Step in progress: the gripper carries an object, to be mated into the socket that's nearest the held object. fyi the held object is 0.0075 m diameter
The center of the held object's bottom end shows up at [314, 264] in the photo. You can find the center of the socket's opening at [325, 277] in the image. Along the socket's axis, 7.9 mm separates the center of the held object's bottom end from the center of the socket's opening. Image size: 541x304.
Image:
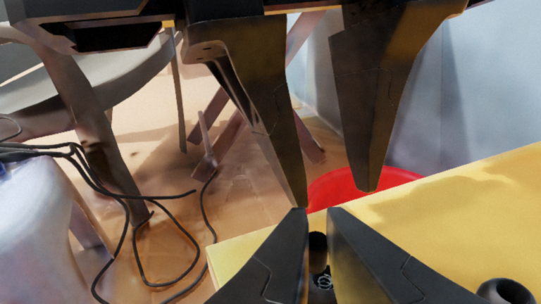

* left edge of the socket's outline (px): [311, 275]
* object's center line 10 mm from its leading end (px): [315, 245]
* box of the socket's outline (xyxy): [311, 266, 339, 288]
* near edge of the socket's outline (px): [325, 288]
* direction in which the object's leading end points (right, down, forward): [0.04, 0.76, 0.65]
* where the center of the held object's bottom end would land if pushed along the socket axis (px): [314, 280]

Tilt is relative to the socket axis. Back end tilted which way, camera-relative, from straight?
Toward the camera.

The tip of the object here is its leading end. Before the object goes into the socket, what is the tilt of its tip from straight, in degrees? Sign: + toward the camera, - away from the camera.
-8.6°

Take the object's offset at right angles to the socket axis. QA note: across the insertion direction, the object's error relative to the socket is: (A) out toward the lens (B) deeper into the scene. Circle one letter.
A

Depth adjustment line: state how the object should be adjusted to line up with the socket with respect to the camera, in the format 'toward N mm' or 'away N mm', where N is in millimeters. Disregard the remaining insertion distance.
away 2 mm
